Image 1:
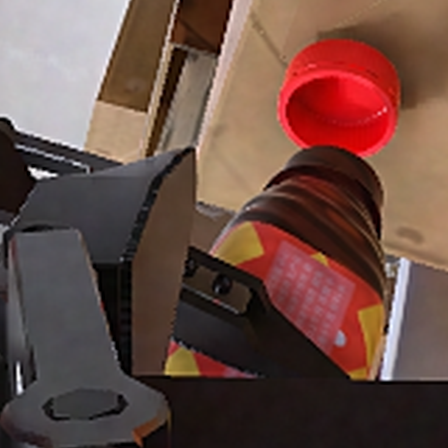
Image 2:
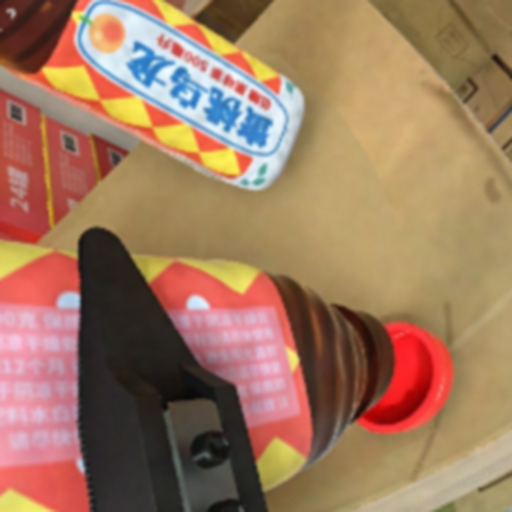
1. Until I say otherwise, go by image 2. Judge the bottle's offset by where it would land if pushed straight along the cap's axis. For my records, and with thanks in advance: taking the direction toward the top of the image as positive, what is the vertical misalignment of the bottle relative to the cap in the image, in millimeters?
+2.8 mm
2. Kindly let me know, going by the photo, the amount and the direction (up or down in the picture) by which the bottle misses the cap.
Up, 2.8 mm
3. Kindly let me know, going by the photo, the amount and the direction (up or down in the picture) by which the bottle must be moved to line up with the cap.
Down, 2.8 mm
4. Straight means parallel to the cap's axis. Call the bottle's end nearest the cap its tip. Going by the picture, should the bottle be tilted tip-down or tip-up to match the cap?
tip-down
